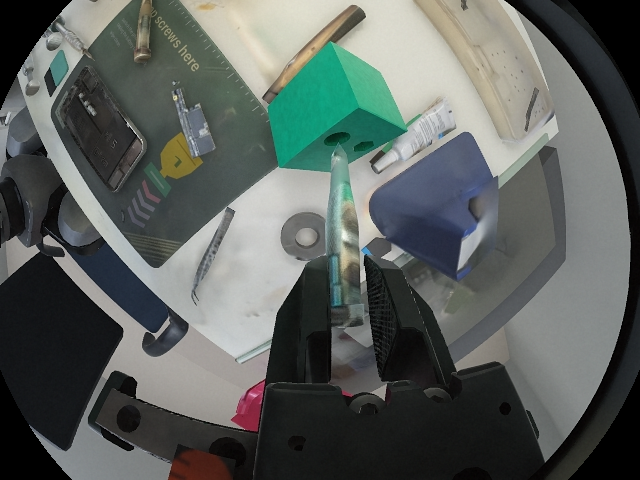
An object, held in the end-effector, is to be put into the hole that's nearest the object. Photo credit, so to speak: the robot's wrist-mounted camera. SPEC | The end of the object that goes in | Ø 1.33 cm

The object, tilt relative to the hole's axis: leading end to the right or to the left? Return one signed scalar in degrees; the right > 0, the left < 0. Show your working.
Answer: Leading end at (338, 142)
50 mm back along its center line: (342, 235)
If it were straight, that would be at (364, 234)
The difference has a component of 21.0 px to the left
At about 2.15 px/mm, that's 21.0 / 2.15 = 9.8 mm
Its rear end leans asin(9.8 / 50) = 11° that way, so its leading end points to the right
=> 11
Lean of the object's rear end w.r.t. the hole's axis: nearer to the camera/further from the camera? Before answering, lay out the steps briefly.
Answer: If it were straight, the object would be seen about 64° from end-on
It's seen about 54° from end-on
Its rear end leans 64 - 54 = 10° nearer to the camera, so its leading end points further from the camera
=> nearer
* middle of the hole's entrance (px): (337, 139)
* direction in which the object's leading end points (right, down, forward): [-0.01, -0.98, 0.22]
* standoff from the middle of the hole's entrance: 2.9 mm
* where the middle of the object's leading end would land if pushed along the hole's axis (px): (337, 137)
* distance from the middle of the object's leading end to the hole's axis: 1.9 mm
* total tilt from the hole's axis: 15 degrees
